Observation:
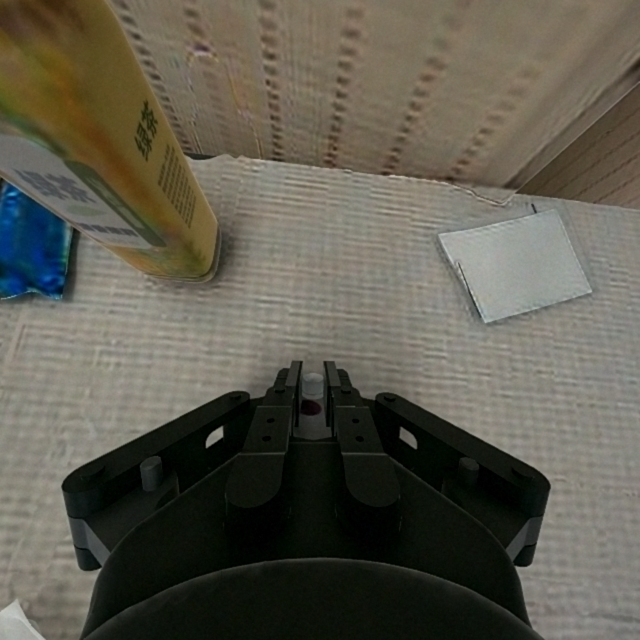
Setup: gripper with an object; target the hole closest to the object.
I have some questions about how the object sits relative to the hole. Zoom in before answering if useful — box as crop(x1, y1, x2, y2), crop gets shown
crop(270, 340, 370, 440)
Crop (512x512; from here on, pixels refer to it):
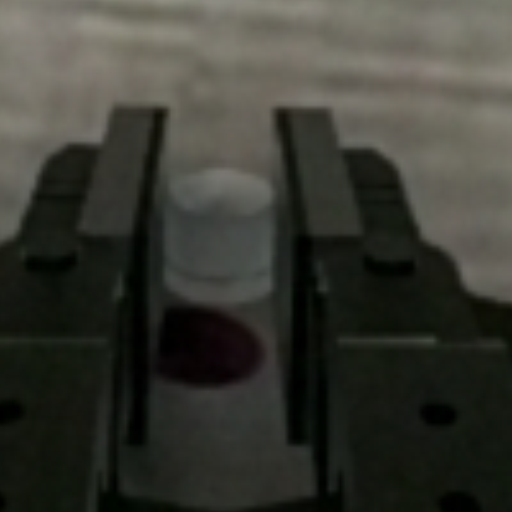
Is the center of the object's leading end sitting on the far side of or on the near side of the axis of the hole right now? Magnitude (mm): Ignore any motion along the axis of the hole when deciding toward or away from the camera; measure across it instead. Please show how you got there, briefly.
Leading end at (220, 273), hole at (195, 344)
Gap along the axis ≈ 9.7 mm
Pushed straight in, it lands at (208, 343)
Its miss has a component of 3.4 px to the far side
Scale that way ≈ 4.92 px/mm
Offset = 3.4 / 4.92 = 0.7 mm
Answer: far side, 0.7 mm
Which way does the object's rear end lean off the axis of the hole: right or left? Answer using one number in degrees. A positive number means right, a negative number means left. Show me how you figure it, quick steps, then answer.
Leading end at (220, 273)
10 mm back along its center line: (222, 196)
If it were straight, that would be at (232, 198)
The difference has a component of 10.7 px left
At about 8.53 px/mm, that's 10.7 / 8.53 = 1.3 mm
Its rear end leans asin(1.3 / 10) = 7° that way, so its leading end points right
Answer: -7
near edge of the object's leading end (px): (215, 305)
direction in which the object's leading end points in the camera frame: [-0.03, 0.97, 0.25]
